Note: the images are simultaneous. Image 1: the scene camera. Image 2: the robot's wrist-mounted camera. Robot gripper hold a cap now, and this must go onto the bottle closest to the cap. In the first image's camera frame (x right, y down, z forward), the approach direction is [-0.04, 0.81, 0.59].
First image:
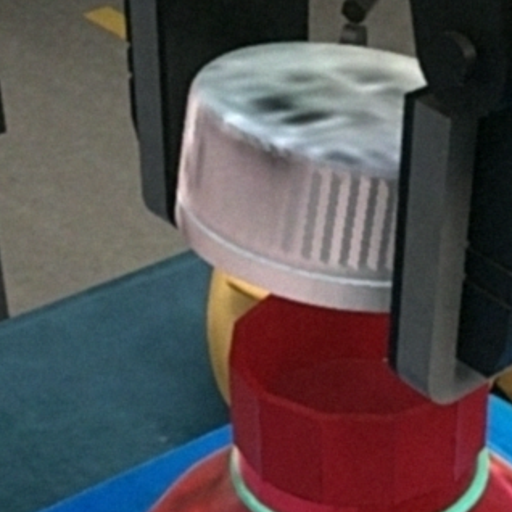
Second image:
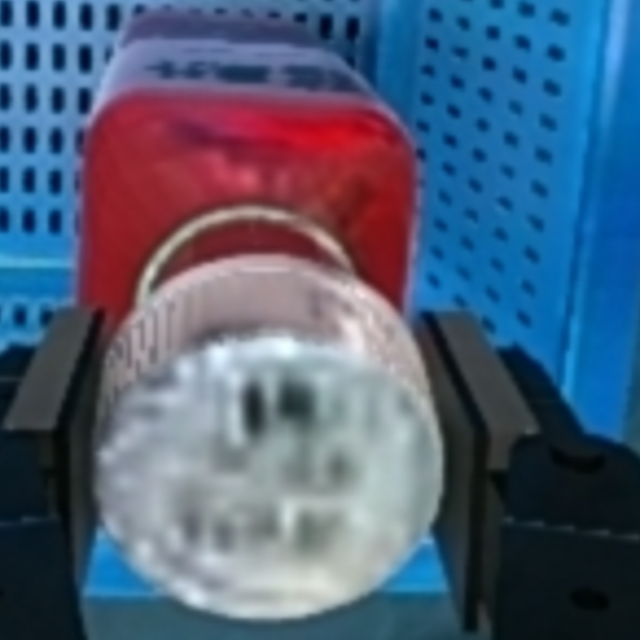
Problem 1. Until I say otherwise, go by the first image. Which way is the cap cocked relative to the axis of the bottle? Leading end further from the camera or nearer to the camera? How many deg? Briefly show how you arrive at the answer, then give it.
If it were straight, the cap would be seen about 60° from end-on
It's seen about 65° from end-on
Its back end leans 65 - 60 = 5° further from the camera, so its leading end points nearer to the camera
So: 5° nearer
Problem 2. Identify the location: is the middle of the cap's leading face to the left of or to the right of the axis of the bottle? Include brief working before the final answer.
Leading end at (342, 230), bottle at (360, 343)
Gap along the axis ≈ 18.4 mm
Pushed straight on, it lands at (343, 355)
Its miss has a component of 16.8 px to the left
Scale that way ≈ 7.81 px/mm
Offset = 16.8 / 7.81 = 2.2 mm
So: left
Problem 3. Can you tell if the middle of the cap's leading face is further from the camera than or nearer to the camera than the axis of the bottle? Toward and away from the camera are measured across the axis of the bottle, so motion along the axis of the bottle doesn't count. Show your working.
The first image: leading end at (342, 230), bottle at (360, 343)
The second image: leading end at (262, 401), bottle at (257, 367)
Let g be the gap along the axis, d the offset away from the first image's camera, and s the offset to the right in the first image
s ≈ -2.2 mm
In the first image it looks 13.7 mm out along the axis: 0.83 g + 0.56 d = 13.7
In the second image it looks 0.0 mm across the axis (right is positive): 0.62 d - 0.78 s = 0.0
Solving: g = 18.4 mm, d = -2.8 mm
So: nearer
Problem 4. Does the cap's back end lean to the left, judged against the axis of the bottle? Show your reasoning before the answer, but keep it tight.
Leading end at (342, 230)
10 mm back along its center line: (354, 154)
If it were straight, that would be at (342, 156)
The difference has a component of 12.0 px to the right
At about 8.53 px/mm, that's 12.0 / 8.53 = 1.4 mm
Its back end leans asin(1.4 / 10) = 8° that way, so its leading end points to the left
So: no
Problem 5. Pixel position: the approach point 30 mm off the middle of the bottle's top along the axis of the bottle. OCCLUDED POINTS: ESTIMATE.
(360, 133)
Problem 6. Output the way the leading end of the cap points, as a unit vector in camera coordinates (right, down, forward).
[-0.17, 0.84, 0.51]
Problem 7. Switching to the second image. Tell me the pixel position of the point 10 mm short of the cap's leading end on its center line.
(265, 450)
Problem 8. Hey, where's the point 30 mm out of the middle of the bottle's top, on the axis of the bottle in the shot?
(274, 472)
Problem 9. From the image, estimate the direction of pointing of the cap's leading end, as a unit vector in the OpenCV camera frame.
[0.00, -0.38, 0.93]
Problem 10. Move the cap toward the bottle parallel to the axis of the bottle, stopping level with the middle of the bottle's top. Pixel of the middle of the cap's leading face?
(253, 344)
